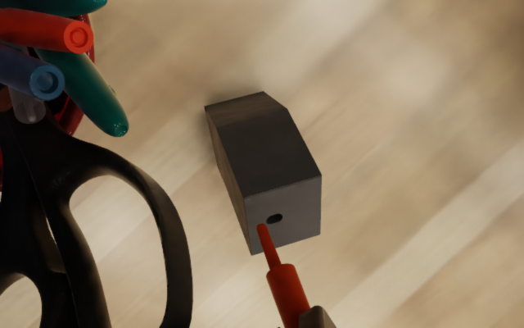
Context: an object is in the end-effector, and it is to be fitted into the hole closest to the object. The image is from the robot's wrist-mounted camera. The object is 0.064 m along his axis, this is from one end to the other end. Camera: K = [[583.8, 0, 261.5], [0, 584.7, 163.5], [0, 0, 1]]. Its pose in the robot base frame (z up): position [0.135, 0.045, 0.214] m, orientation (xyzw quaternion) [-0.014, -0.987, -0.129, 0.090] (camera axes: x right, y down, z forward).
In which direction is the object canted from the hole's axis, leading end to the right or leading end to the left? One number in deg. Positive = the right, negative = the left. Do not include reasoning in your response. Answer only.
+1
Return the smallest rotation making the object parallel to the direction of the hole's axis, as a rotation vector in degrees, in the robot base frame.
[0, -1, 1]
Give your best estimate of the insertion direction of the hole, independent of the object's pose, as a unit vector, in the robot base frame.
[0.16, -0.51, -0.84]
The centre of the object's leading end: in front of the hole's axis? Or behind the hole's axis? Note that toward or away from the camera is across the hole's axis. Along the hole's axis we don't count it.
In front
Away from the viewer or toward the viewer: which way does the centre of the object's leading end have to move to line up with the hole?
Away
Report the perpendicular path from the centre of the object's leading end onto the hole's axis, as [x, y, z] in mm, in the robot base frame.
[-8.0, 5.3, -4.7]
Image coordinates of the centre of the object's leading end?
(260,225)
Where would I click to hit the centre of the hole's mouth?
(274,218)
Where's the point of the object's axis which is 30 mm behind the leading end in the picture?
(288,300)
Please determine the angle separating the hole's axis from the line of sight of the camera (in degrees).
55°
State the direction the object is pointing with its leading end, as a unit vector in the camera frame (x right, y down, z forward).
[-0.29, -0.71, 0.65]
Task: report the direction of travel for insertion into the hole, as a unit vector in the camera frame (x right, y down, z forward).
[-0.31, -0.70, 0.64]
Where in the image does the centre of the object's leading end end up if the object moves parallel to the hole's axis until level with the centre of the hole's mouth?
(254,210)
